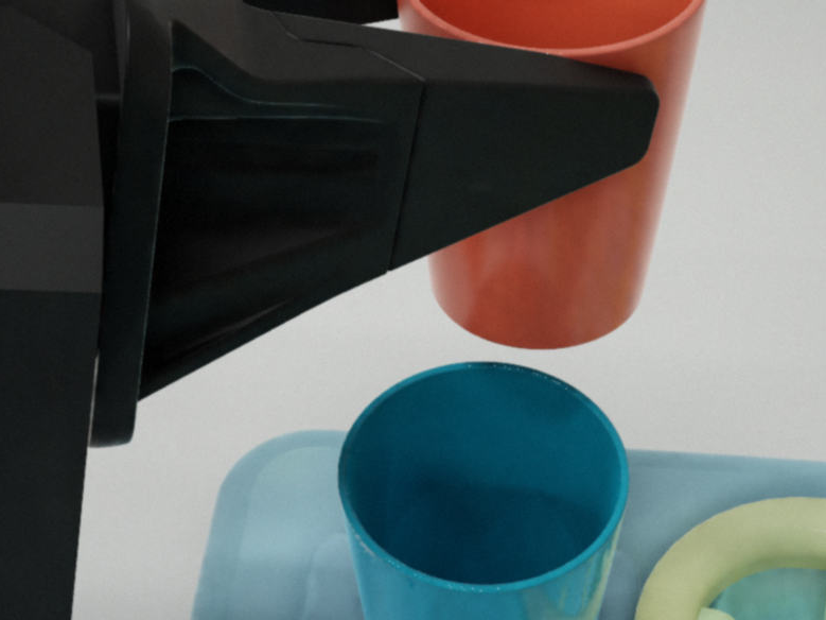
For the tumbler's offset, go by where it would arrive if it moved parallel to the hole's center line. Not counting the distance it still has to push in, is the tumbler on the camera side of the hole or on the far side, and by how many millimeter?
On the far side, 26.8 mm.
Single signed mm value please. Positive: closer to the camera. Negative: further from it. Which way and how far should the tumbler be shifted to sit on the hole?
26.8
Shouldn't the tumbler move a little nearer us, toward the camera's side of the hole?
Yes
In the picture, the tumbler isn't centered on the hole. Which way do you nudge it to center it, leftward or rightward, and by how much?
Leftward, 6.8 mm
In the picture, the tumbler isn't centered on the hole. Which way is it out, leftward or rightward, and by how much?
Rightward, 6.8 mm
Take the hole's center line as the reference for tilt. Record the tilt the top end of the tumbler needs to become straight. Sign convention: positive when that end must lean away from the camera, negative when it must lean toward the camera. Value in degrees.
-7.7°
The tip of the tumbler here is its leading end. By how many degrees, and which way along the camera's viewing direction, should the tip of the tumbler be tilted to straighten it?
7.7° away from the camera
